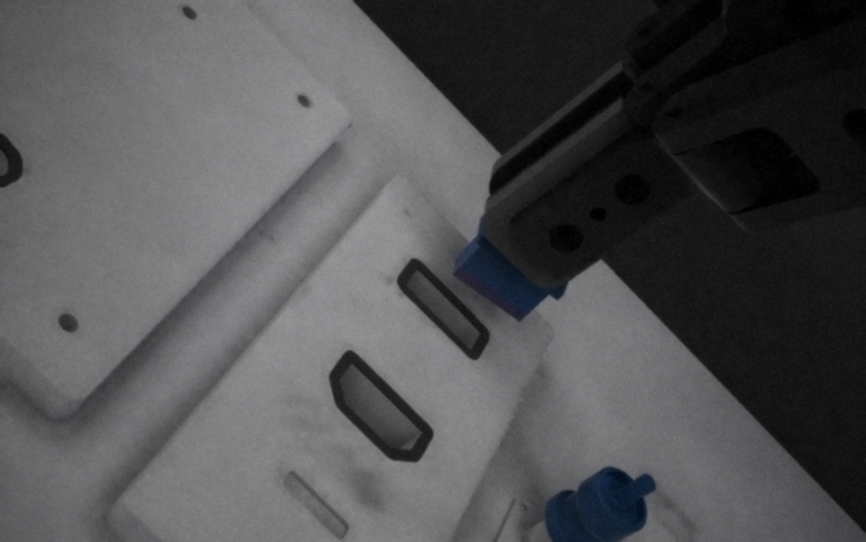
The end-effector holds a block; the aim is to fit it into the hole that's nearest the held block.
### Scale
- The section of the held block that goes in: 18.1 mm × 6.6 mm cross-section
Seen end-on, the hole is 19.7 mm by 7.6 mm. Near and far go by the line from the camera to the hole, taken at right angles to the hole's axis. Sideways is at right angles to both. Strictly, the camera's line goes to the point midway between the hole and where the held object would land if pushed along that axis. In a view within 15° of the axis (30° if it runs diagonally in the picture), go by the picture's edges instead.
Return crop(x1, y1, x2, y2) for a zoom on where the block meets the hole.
crop(400, 220, 570, 390)
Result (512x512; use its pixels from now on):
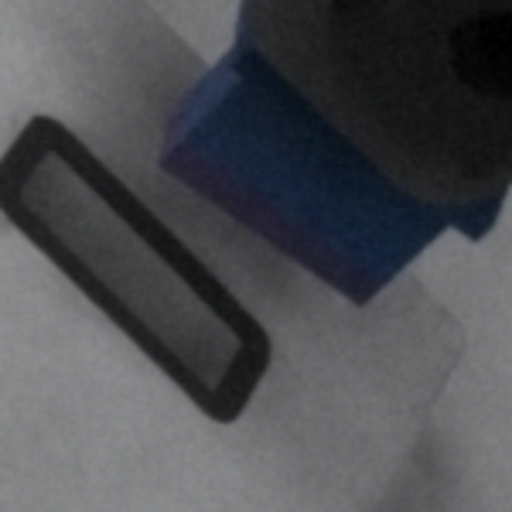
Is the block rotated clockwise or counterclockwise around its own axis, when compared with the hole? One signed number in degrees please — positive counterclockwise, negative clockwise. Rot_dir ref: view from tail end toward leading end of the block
11.6
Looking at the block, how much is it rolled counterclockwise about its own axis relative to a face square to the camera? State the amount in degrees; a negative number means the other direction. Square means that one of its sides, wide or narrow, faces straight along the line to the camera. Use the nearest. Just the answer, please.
20.2
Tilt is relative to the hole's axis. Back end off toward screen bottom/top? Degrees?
Toward screen top, 6.0°
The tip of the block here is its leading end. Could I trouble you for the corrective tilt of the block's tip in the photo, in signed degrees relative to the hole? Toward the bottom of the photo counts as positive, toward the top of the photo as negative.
-6.0°
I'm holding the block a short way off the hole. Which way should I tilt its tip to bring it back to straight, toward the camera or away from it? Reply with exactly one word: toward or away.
away
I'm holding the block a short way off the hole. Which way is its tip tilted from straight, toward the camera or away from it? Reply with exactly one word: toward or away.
toward
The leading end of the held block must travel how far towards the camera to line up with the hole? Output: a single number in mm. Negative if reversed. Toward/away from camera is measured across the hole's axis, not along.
6
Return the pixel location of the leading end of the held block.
(263, 211)
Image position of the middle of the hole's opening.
(134, 267)
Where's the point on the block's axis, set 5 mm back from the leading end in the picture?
(308, 166)
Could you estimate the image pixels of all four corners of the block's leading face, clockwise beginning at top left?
(166, 113), (367, 254), (360, 309), (156, 166)
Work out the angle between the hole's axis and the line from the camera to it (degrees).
53.8°
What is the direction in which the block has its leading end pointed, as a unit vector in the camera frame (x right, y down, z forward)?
[-0.60, 0.62, 0.51]
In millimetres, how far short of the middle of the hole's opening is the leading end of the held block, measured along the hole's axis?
8 mm
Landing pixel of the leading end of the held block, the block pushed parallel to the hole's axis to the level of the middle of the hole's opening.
(191, 266)
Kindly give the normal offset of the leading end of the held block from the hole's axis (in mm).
6 mm
